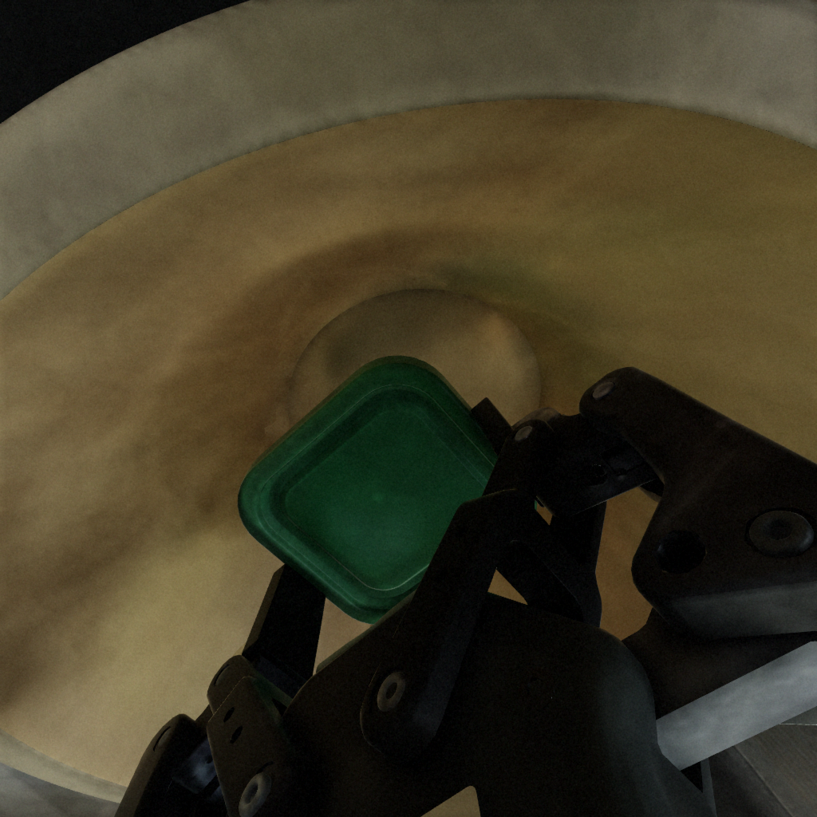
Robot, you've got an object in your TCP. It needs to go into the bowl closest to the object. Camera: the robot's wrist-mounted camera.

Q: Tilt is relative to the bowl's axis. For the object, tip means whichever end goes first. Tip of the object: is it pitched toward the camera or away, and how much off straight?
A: Away, 14.6°
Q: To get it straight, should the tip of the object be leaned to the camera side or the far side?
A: Lean it 14.6° to the camera side.
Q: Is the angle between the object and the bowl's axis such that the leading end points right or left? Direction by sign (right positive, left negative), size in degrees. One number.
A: -0.6
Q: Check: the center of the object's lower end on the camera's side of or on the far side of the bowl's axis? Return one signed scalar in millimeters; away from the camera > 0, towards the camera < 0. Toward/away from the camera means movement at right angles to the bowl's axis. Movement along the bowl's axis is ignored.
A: -29.6
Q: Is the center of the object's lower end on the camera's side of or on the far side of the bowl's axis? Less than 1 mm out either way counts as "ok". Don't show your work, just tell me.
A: camera's side
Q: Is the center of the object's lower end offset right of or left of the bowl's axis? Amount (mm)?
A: left, 21.1 mm
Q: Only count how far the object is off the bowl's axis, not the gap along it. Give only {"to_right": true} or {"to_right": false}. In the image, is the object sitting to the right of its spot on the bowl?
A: {"to_right": false}
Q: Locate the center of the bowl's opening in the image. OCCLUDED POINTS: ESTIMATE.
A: (446, 515)
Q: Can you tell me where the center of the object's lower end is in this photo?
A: (389, 495)
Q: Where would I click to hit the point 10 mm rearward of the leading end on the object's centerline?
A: (389, 511)
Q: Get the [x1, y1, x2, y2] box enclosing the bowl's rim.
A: [134, 202, 752, 660]
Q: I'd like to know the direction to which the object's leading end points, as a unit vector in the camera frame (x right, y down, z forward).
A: [-0.04, -0.34, 0.94]
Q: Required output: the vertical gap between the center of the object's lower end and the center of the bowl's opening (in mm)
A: 14.6 mm
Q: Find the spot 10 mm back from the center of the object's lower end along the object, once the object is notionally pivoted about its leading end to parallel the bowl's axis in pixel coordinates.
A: (390, 517)
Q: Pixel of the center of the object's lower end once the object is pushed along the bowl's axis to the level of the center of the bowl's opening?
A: (389, 468)
